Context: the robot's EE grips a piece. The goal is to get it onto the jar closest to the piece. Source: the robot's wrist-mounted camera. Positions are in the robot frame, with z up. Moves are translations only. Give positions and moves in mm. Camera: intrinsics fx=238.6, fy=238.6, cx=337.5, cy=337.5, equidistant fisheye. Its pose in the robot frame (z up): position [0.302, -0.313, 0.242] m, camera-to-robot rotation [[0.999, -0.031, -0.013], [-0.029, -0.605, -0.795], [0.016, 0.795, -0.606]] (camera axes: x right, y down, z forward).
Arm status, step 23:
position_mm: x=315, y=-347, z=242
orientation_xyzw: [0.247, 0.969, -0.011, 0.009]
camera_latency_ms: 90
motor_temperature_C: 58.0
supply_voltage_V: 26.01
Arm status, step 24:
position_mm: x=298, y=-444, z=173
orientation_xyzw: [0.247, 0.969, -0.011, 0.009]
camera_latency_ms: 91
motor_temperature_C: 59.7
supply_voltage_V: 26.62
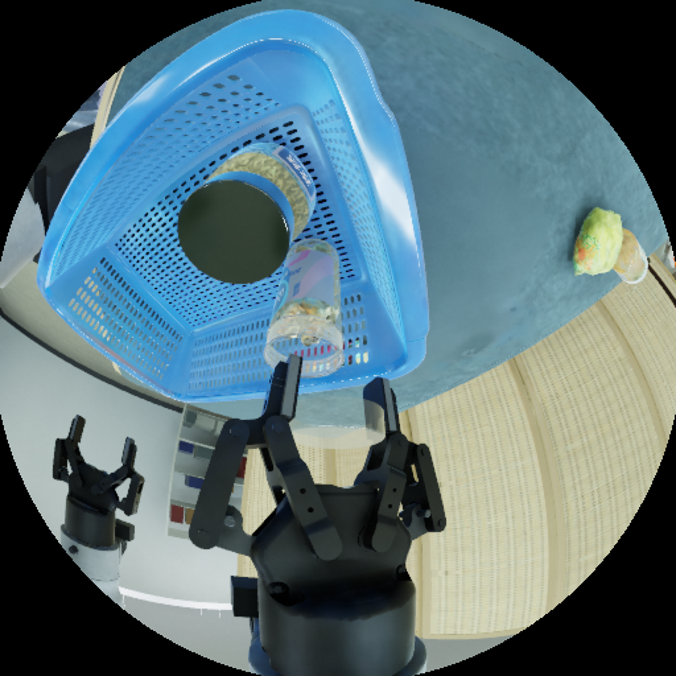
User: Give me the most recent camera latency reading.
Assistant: 91 ms
